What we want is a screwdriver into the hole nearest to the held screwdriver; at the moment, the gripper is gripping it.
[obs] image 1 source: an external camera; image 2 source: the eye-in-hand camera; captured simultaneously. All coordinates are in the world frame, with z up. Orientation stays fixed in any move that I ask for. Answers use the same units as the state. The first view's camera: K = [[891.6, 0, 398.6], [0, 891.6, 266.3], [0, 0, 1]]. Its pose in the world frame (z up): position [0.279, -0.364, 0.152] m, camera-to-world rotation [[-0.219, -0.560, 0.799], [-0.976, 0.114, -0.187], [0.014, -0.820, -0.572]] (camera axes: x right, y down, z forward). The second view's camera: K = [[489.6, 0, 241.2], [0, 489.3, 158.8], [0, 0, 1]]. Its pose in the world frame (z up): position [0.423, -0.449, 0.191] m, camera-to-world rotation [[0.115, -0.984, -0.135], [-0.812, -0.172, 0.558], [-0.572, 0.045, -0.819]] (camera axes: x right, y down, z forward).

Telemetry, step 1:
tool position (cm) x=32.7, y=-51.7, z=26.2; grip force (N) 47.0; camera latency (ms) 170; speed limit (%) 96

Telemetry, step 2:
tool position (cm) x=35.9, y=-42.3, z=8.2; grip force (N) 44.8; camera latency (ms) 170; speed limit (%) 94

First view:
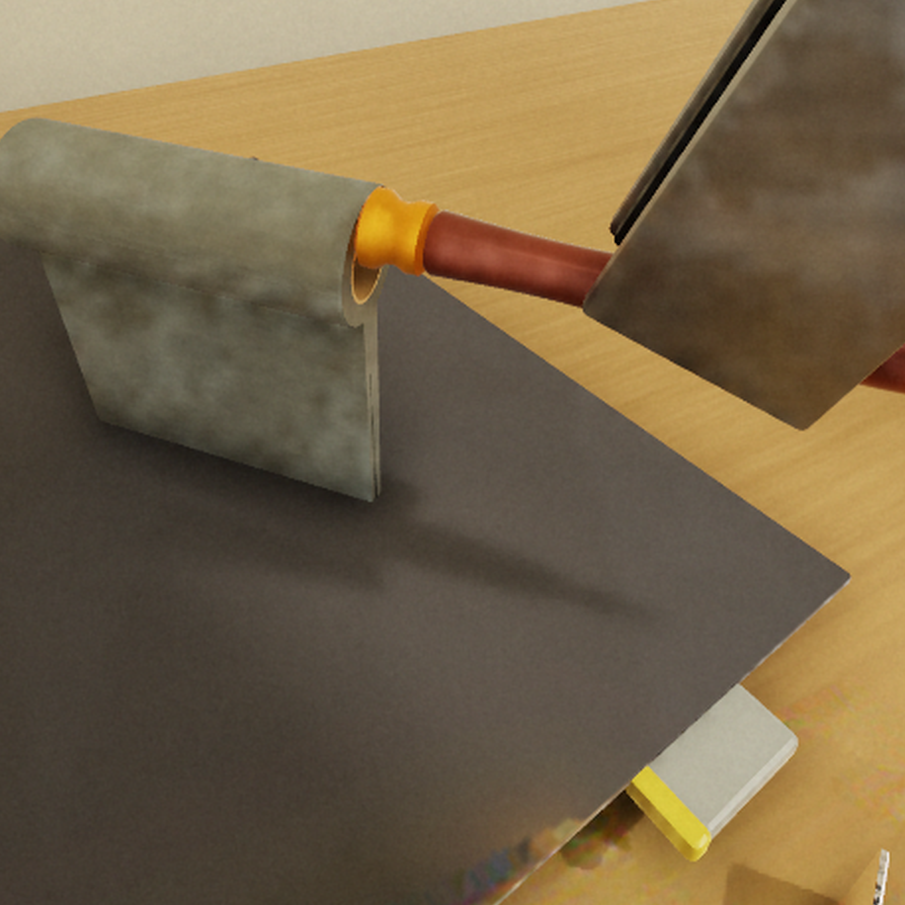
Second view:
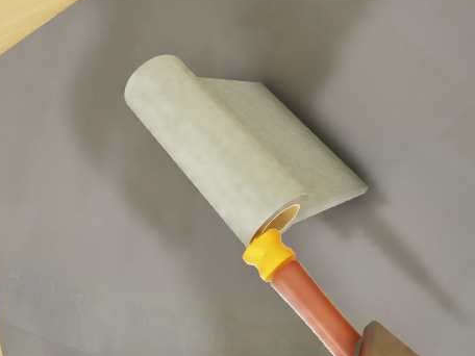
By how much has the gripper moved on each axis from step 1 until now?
x=3.2, y=9.4, z=-18.0
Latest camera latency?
170 ms
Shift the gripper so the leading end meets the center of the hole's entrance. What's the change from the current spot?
x=0.4, y=-0.1, z=-0.8
